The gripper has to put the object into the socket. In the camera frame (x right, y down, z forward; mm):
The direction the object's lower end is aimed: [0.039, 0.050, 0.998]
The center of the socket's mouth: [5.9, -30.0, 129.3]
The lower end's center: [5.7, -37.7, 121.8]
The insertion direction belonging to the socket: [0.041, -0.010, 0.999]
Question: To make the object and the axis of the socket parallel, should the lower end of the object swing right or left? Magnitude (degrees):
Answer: 0°

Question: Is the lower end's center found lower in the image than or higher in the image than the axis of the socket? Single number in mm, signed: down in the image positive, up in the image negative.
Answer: -7.8

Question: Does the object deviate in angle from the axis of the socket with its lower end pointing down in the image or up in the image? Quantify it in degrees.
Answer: 3° down
